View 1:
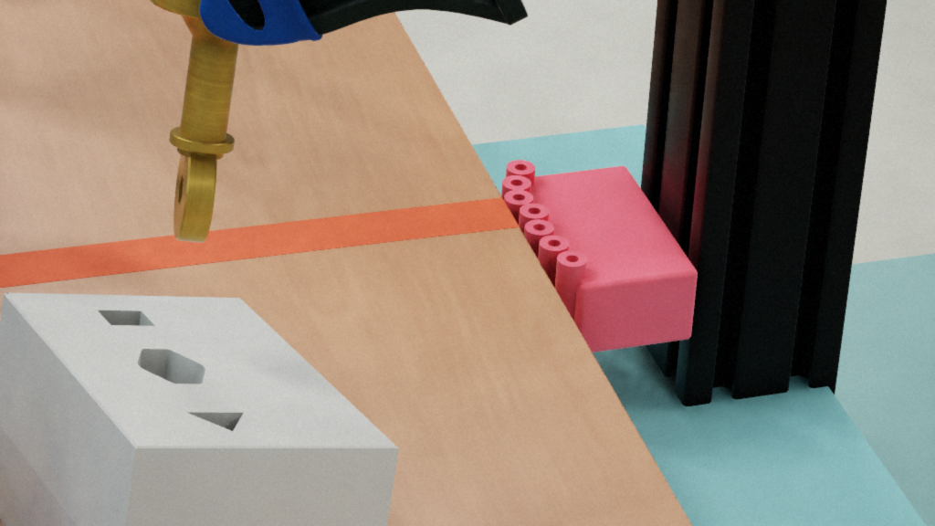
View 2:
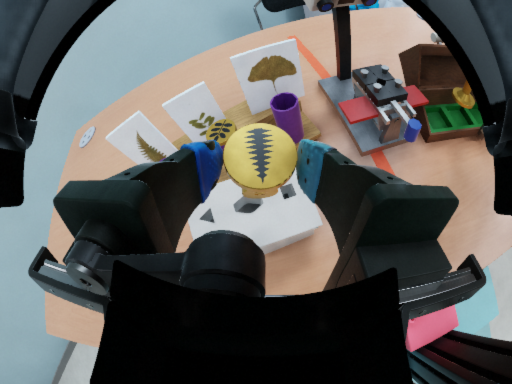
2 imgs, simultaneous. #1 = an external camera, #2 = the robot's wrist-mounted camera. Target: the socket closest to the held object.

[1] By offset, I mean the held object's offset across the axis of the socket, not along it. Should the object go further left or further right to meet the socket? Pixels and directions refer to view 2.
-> left
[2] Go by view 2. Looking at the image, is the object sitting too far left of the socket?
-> No
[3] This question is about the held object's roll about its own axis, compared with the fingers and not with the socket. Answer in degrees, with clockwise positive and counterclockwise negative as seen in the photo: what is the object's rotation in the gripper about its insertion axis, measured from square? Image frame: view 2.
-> -5°
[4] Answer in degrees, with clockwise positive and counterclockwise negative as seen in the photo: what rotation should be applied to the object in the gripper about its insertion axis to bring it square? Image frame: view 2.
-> +5°
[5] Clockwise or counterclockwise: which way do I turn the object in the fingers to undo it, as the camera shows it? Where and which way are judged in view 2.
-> clockwise
